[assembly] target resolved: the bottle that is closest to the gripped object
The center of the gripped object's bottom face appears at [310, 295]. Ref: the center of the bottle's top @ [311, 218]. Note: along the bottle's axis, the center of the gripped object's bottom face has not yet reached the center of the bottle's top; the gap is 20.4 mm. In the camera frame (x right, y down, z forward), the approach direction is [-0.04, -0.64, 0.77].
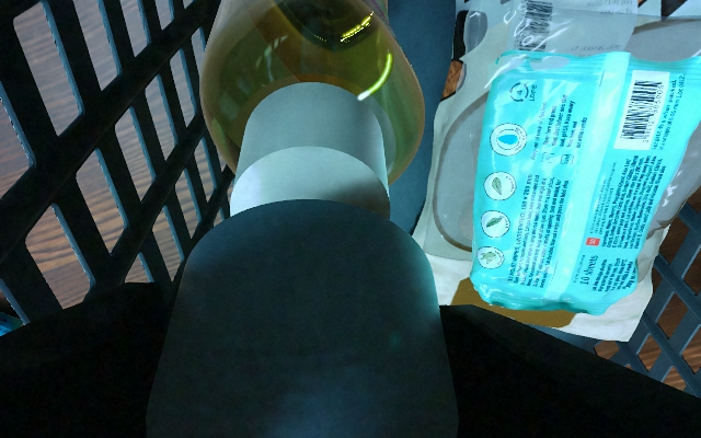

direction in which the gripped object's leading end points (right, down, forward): [-0.03, -0.64, 0.76]
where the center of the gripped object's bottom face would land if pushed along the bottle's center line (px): [313, 204]
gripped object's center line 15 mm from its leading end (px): [306, 394]
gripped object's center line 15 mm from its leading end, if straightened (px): [307, 393]
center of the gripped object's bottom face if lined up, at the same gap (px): [308, 310]
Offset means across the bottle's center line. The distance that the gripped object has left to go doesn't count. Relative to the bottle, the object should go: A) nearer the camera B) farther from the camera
B
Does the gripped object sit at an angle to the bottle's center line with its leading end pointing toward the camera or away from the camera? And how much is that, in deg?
toward, 0.6°
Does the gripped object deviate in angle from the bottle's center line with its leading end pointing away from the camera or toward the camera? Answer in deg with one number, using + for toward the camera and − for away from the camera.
+0.6
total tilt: 0.6°
